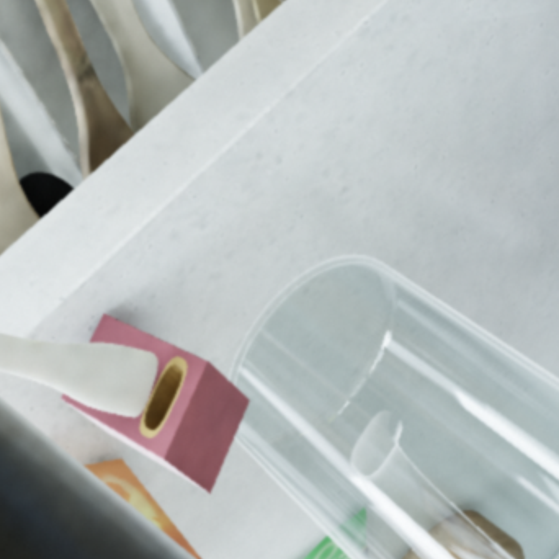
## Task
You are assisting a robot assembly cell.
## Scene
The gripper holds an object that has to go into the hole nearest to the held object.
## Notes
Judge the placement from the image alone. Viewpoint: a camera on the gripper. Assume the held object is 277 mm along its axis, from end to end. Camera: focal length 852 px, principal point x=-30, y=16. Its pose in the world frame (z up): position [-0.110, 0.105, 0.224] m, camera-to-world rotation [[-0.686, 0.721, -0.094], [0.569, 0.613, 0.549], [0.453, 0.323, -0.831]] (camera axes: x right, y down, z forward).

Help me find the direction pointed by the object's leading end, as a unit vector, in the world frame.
[-0.22, 0.97, -0.12]
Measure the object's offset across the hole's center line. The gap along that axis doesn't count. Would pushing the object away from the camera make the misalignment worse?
Yes
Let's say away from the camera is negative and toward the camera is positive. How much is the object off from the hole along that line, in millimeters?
-3.0 mm
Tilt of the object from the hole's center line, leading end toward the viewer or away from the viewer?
Away
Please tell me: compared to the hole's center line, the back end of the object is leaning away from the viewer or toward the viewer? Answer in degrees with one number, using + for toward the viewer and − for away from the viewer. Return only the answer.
6
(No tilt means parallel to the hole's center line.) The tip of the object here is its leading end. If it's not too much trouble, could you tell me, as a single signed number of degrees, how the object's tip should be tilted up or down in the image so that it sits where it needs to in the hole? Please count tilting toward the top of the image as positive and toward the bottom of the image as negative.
-14°
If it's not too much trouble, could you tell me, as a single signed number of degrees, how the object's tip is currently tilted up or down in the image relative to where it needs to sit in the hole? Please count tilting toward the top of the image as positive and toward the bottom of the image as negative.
+14°
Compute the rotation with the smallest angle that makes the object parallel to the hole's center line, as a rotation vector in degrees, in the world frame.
[7, 0, -13]
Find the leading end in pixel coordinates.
x=147, y=385
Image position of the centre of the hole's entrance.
x=163, y=396
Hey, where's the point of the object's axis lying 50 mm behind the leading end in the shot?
x=65, y=367
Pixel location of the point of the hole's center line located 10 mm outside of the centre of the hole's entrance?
x=150, y=386
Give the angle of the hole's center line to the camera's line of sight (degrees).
32°
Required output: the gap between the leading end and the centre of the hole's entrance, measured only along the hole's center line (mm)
7.4 mm
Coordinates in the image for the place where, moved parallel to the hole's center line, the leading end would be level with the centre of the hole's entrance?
x=156, y=393
